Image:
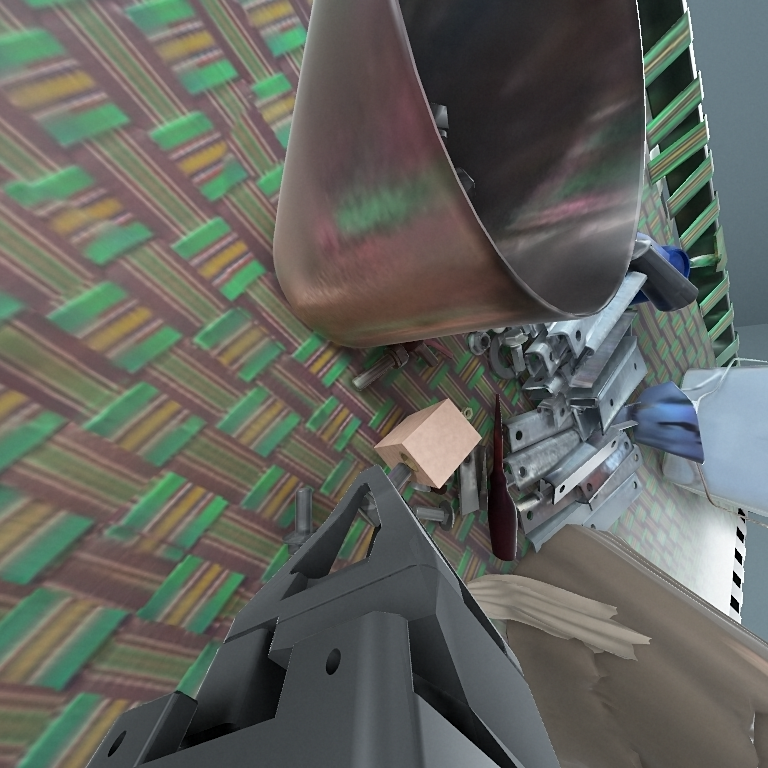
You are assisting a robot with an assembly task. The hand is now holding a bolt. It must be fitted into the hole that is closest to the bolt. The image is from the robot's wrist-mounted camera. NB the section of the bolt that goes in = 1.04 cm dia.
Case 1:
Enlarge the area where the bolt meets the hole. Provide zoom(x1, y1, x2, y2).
zoom(340, 430, 440, 530)
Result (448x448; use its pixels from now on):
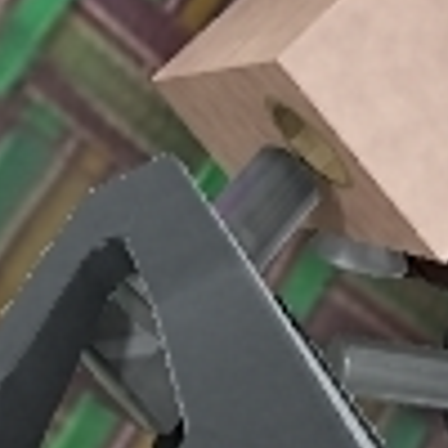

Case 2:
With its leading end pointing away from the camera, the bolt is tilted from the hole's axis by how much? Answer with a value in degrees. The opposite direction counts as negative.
4

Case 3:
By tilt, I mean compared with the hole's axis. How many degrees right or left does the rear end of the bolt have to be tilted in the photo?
3° left.

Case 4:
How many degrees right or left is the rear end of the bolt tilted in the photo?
3° right.

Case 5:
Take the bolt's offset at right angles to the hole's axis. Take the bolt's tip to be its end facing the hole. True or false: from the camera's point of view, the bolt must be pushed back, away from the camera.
False

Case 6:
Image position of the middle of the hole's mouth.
x=307, y=142

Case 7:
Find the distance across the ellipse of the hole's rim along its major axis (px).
104 px

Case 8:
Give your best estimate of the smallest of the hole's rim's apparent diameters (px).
26 px

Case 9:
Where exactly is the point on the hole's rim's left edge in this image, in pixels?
x=271, y=104

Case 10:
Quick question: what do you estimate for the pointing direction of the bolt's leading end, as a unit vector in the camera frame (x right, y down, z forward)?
[0.67, -0.57, 0.48]

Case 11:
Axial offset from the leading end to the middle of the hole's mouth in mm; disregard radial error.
2 mm

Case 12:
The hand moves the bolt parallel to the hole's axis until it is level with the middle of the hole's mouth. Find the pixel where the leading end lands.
x=302, y=159

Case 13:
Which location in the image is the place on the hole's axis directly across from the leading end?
x=299, y=150

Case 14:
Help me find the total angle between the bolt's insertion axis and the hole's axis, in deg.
5°
